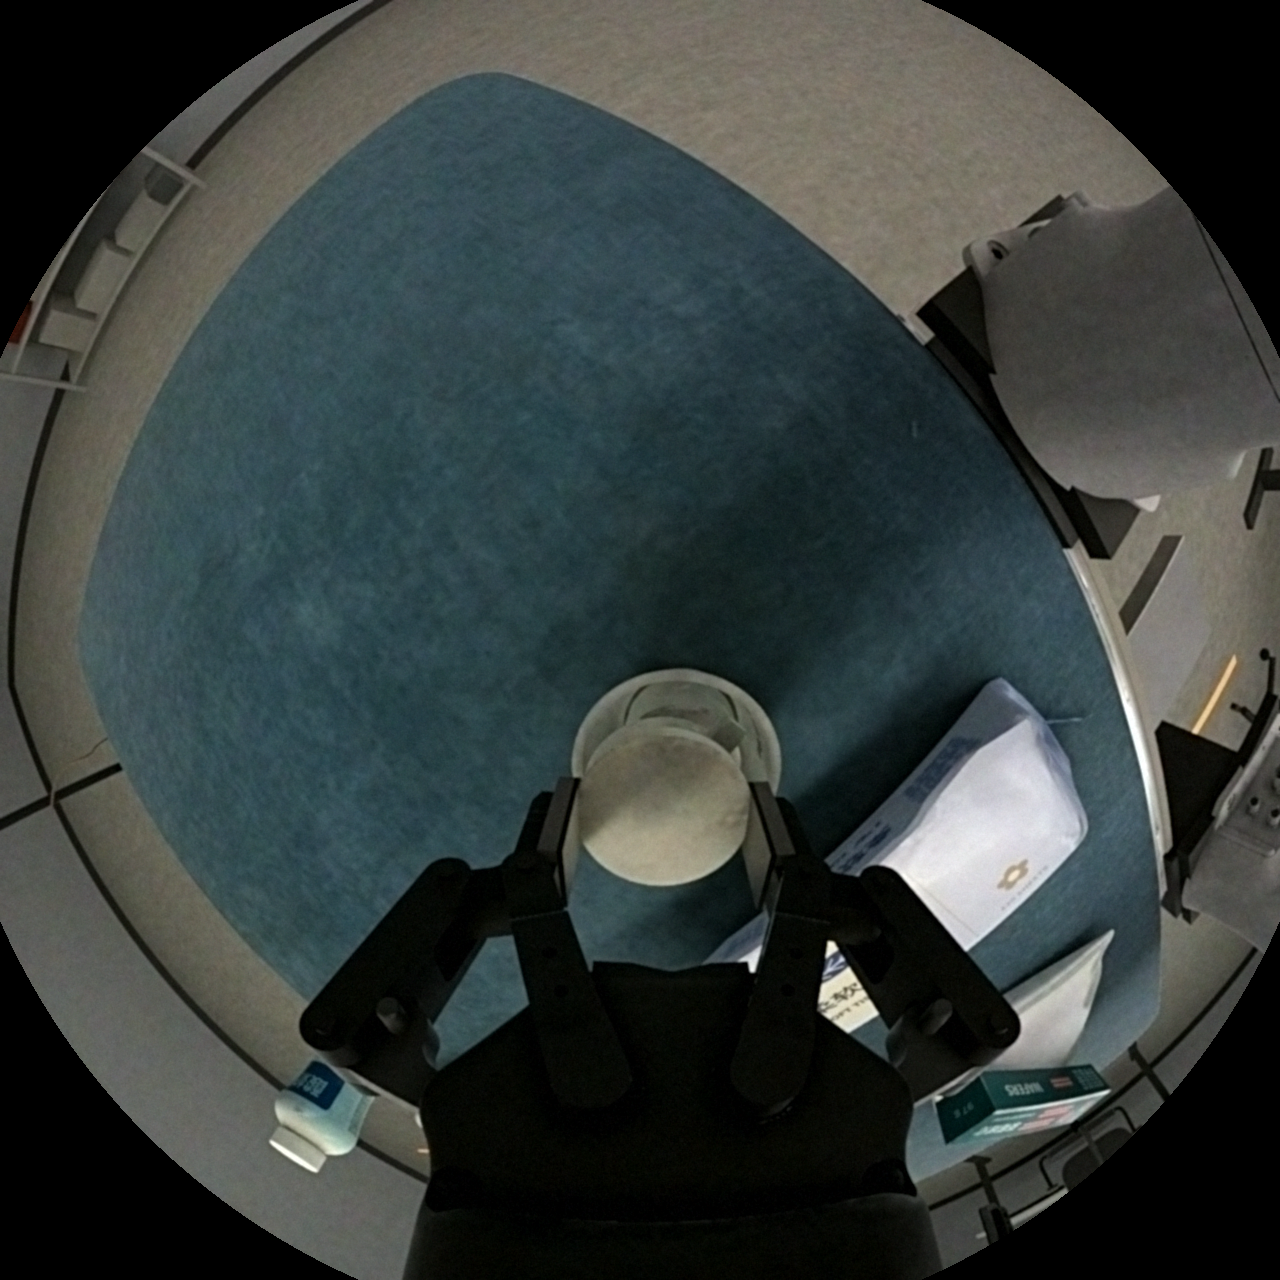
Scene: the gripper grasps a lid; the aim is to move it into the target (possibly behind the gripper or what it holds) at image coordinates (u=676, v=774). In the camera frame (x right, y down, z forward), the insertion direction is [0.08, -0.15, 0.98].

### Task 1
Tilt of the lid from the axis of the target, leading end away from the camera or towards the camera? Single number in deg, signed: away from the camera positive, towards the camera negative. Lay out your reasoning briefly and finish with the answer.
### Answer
Leading end at x=661, y=789
10 mm back along its center line: x=662, y=803
If it were straight, that would be at x=660, y=803
The difference has a component of 0.1 px away from the camera
At about 2.7 px/mm, that's 0.1 / 2.7 = 0.0 mm
Its back end leans asin(0.0 / 10) = 0° that way
Answer: 0
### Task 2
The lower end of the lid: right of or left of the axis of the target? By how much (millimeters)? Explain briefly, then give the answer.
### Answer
Leading end at x=661, y=789, target at x=676, y=774
Gap along the axis ≈ 4.7 mm
Pushed straight in, it lands at x=662, y=783
Its miss has a component of 13.0 px left
Scale that way ≈ 2.88 px/mm
Offset = 13.0 / 2.88 = 4.5 mm
Answer: 4.5 mm left
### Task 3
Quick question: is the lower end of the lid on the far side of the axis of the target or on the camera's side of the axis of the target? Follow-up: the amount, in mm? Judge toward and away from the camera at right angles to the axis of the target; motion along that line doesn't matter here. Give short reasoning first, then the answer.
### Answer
Leading end at x=661, y=789, target at x=676, y=774
Gap along the axis ≈ 4.7 mm
Pushed straight in, it lands at x=662, y=783
Its miss has a component of 10.2 px away from the camera
Scale that way ≈ 2.57 px/mm
Offset = 10.2 / 2.57 = 4.0 mm
Answer: 4.0 mm to the far side
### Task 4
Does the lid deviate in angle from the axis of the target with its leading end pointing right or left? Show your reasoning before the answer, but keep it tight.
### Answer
Leading end at x=661, y=789
10 mm back along its center line: x=662, y=803
If it were straight, that would be at x=660, y=803
The difference has a component of 2.2 px right
At about 3.12 px/mm, that's 2.2 / 3.12 = 0.7 mm
Its back end leans asin(0.7 / 10) = 4° that way, so its leading end points left
Answer: left
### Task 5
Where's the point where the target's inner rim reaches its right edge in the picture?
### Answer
x=772, y=777
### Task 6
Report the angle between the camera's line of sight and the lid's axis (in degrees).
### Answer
27
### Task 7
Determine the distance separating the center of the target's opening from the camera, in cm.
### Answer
16.9 cm
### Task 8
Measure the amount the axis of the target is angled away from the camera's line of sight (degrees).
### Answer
25
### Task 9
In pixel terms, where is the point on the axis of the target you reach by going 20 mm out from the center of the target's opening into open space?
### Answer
x=675, y=801
